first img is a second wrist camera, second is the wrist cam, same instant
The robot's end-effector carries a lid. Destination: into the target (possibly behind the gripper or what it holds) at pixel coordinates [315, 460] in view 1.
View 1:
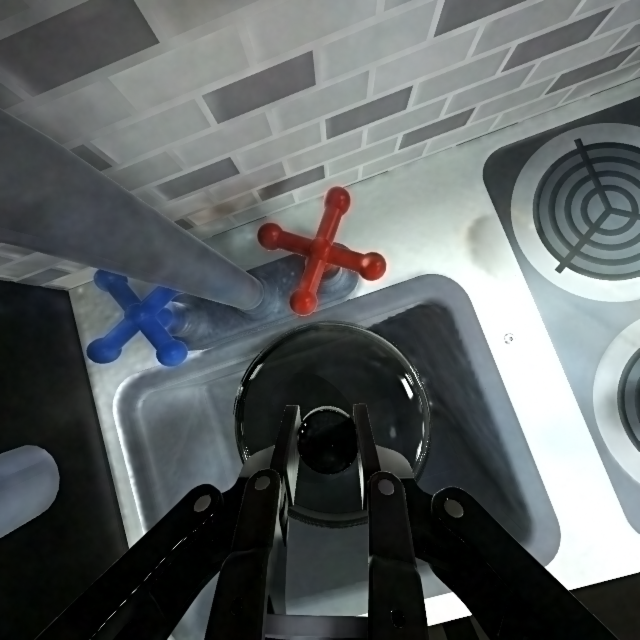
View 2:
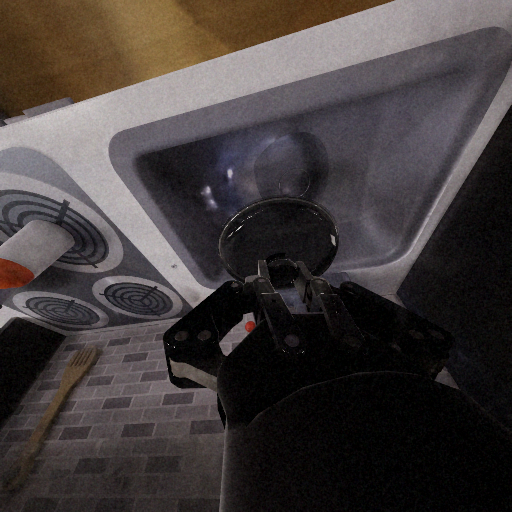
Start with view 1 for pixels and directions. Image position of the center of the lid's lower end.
(330, 417)
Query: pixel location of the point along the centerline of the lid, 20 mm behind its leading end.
(329, 429)
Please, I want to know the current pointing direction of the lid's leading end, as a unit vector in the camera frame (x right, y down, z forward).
[0.09, 0.07, 0.99]
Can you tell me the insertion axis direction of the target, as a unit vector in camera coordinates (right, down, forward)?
[0.08, 0.07, 0.99]
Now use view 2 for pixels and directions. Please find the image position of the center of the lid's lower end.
(277, 248)
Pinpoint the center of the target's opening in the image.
(293, 219)
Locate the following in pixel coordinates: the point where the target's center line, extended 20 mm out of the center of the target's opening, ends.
(297, 232)
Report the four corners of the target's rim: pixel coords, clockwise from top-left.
(127, 157), (489, 61), (395, 256), (211, 284)
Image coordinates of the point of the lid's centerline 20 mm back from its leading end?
(279, 263)
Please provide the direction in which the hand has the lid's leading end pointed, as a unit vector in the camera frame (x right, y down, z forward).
[-0.03, -0.71, 0.70]
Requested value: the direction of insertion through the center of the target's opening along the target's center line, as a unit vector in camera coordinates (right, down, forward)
[-0.03, -0.71, 0.70]
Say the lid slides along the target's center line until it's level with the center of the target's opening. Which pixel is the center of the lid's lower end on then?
(276, 243)
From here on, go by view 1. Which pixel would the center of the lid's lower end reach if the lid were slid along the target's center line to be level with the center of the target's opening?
(331, 412)
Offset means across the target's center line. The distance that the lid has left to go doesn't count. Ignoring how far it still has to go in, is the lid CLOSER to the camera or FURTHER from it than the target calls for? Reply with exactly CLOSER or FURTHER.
CLOSER
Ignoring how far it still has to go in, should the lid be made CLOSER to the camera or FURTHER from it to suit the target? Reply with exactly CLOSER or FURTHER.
FURTHER
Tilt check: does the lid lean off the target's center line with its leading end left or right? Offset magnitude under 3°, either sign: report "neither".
neither
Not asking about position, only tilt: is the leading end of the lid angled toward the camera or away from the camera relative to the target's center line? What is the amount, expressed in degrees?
0°
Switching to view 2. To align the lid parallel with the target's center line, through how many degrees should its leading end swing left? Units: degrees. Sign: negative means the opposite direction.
0
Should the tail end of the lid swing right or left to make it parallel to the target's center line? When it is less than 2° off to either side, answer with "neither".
neither
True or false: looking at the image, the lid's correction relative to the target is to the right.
True
